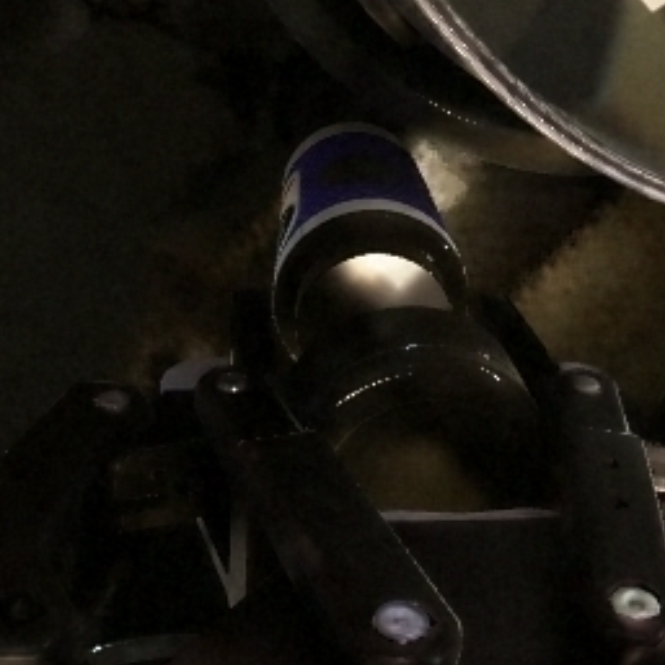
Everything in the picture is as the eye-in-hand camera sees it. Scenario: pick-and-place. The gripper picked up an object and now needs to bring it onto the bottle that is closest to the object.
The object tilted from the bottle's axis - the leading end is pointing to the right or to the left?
left

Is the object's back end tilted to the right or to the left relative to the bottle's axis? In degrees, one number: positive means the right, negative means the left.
5

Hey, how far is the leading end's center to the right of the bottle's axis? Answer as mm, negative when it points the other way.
2

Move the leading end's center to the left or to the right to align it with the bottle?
left
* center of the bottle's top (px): [375, 328]
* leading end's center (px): [397, 415]
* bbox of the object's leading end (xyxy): [272, 304, 516, 510]
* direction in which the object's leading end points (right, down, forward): [-0.04, -0.45, 0.89]
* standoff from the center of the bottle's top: 34 mm
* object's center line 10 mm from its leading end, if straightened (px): [402, 448]
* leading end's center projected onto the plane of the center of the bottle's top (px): [382, 328]
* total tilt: 6°
